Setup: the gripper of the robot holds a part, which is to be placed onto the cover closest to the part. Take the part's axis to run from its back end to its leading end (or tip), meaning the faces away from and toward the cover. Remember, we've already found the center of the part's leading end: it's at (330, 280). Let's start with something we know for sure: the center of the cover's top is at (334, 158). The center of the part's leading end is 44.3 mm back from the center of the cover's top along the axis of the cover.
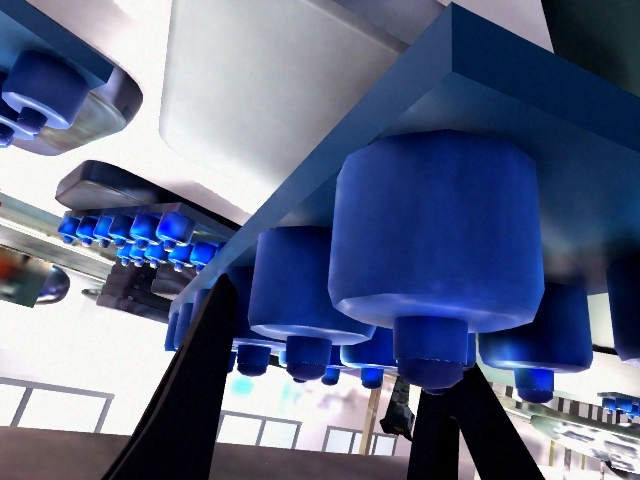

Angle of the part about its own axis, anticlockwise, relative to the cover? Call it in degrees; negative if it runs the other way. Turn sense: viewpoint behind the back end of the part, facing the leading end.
-1

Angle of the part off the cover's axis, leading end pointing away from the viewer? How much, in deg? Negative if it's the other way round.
2

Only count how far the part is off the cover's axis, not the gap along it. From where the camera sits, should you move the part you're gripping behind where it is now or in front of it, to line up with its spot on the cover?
Behind

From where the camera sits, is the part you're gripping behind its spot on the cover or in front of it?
In front

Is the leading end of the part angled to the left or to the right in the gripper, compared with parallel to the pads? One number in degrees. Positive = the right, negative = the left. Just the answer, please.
-8

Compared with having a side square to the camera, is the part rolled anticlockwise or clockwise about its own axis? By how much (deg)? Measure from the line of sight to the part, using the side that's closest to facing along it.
clockwise, 25 degrees
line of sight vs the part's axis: 77 degrees
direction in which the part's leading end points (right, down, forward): [0.09, -0.95, 0.31]
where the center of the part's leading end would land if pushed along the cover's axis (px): (368, 135)
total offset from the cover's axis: 21.5 mm
